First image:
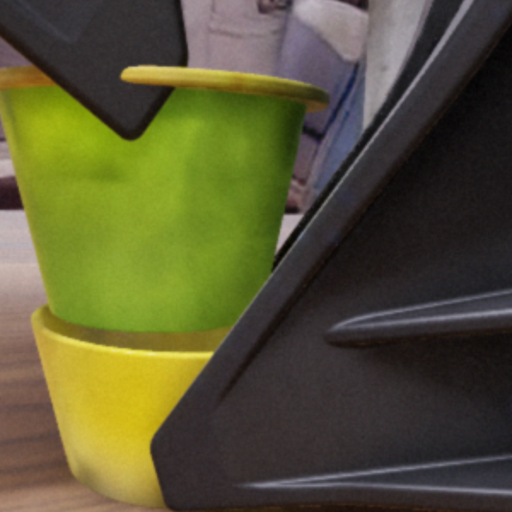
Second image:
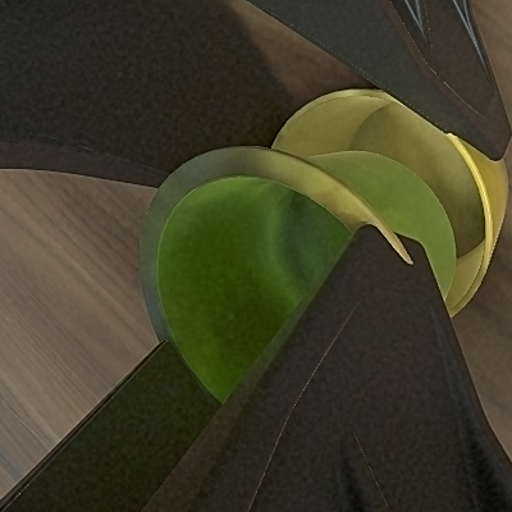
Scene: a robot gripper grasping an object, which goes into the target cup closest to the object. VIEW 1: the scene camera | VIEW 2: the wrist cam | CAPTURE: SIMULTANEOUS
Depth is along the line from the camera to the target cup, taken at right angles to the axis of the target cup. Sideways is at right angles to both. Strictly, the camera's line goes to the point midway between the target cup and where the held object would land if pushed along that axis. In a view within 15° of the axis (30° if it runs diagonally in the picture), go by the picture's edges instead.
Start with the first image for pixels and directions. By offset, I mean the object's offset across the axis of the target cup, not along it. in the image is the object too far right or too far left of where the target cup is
too far left
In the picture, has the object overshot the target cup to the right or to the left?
It has overshot to the left.
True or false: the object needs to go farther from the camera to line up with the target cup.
False
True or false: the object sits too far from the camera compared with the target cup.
True
